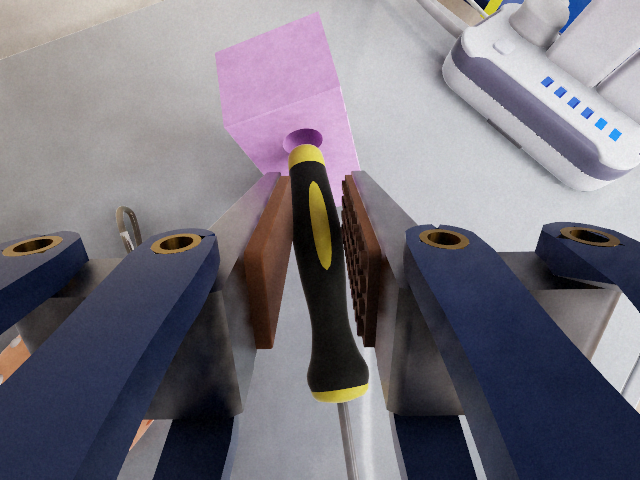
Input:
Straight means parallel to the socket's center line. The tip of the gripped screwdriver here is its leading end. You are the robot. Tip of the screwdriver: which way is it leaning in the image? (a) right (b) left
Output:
a
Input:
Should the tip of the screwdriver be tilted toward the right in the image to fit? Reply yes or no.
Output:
no
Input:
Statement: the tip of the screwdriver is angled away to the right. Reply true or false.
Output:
true
